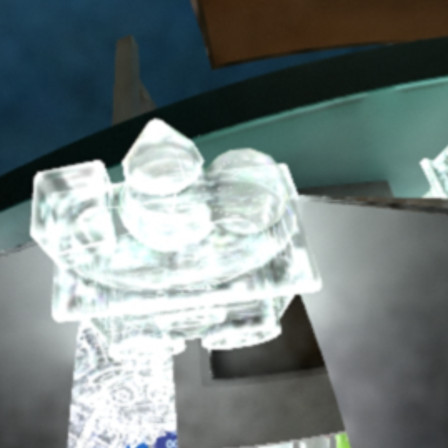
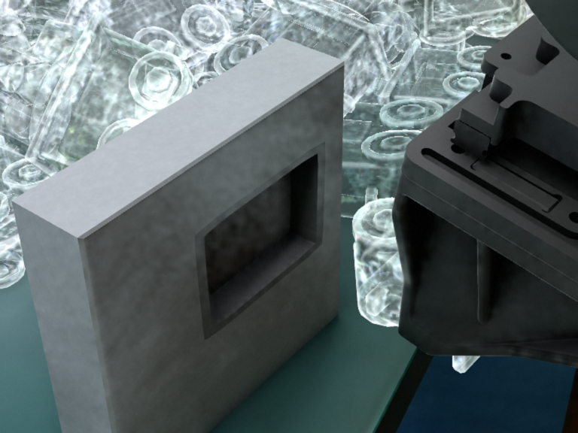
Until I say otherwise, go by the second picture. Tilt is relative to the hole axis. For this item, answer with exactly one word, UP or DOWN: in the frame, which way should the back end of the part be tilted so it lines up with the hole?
DOWN
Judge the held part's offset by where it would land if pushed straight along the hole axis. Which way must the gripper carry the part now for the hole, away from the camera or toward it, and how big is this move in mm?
Toward the camera, 23.2 mm.
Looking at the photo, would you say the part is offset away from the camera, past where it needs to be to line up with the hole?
Yes
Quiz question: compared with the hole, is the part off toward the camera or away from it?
Away from it
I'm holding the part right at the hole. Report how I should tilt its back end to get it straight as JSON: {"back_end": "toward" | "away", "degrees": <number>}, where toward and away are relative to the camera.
{"back_end": "away", "degrees": 3}
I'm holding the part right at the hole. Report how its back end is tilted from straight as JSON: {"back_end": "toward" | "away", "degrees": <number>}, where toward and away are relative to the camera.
{"back_end": "toward", "degrees": 3}
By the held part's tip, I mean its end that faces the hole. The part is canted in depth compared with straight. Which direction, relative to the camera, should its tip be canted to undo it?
Toward the camera
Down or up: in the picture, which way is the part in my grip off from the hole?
up
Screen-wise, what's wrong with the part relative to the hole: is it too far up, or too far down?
It's too far up on the screen.
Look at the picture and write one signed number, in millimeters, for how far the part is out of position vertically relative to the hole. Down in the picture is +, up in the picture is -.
-19.3 mm
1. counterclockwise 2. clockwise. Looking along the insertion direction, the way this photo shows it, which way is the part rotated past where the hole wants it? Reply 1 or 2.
1
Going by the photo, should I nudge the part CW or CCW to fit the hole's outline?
Nudge it 2° CW.
